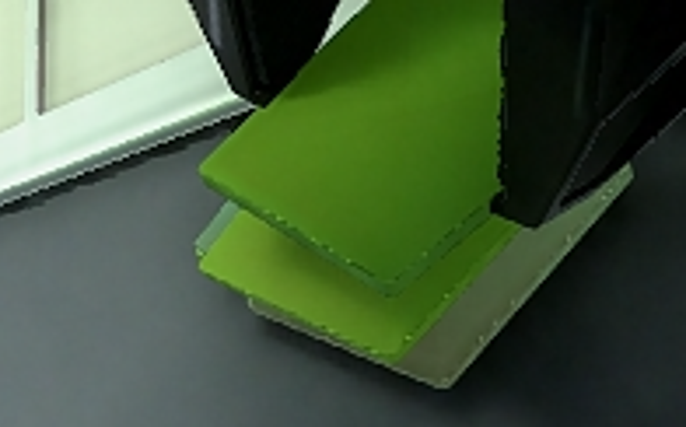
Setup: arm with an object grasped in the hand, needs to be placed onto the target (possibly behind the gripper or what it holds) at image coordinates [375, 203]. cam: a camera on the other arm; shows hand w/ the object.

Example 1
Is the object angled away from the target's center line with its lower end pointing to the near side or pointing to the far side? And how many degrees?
near side, 5.5°
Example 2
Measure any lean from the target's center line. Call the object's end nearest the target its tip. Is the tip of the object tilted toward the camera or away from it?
toward
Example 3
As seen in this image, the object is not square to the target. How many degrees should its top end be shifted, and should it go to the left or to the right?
7.9 degrees, to the left
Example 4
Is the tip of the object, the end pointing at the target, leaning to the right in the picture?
No
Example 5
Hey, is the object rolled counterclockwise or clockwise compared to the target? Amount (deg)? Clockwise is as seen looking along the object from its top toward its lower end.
clockwise, 7.3°
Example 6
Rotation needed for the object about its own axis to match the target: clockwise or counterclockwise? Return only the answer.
counterclockwise
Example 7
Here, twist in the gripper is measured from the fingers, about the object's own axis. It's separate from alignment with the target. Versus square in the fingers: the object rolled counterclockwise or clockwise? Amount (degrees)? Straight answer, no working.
clockwise, 0.1°
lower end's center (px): (408, 131)
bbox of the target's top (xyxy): [193, 51, 606, 360]
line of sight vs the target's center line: 27.0°
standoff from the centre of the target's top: 13.1 mm
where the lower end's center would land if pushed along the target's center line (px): (434, 182)
